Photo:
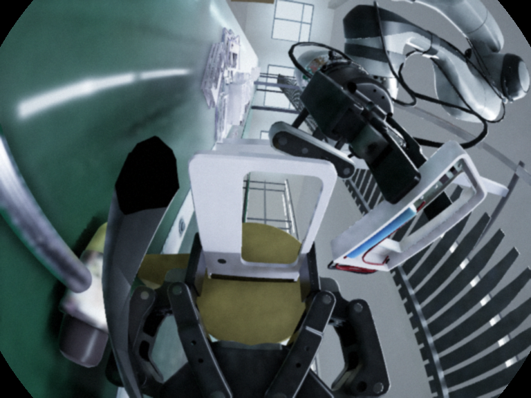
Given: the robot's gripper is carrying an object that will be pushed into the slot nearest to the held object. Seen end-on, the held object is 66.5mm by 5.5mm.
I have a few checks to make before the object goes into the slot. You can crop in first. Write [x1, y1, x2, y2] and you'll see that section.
[110, 120, 330, 340]
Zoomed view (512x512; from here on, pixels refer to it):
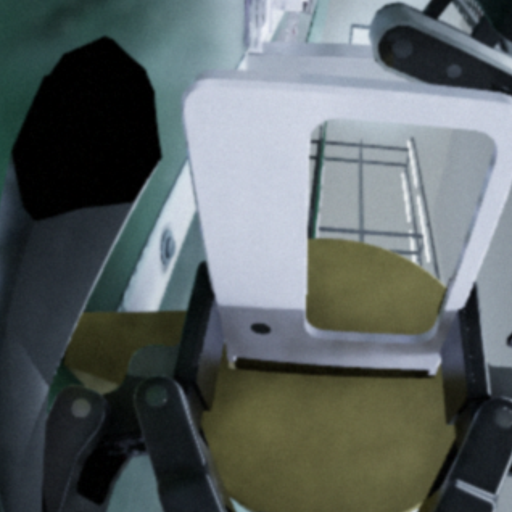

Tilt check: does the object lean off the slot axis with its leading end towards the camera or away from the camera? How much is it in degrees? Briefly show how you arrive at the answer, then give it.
Leading end at (332, 364)
50 mm back along its center line: (341, 263)
If it were straight, that would be at (344, 282)
The difference has a component of 19.1 px away from the camera
At about 3.49 px/mm, that's 19.1 / 3.49 = 5.5 mm
Its tail end leans asin(5.5 / 50) = 6° that way, so its leading end points towards the camera
So: Towards, 6 degrees

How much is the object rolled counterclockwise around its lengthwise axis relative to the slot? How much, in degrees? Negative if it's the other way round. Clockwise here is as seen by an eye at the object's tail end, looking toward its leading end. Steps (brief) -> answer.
Across its leading end, its midline runs from (229, 354) to (434, 368)
Matched to the slot, that would run from (229, 356) to (434, 365)
So it's rolled about 1° clockwise
So: -1

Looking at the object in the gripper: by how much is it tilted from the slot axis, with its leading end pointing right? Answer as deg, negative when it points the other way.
1
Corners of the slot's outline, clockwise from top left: (230, 350), (433, 360), (434, 378), (228, 368)
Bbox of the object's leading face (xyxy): [228, 348, 435, 374]
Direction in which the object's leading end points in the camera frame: [-0.09, 0.77, 0.64]
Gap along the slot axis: 3.1 mm
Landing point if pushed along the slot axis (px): (331, 367)
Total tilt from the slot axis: 6 degrees
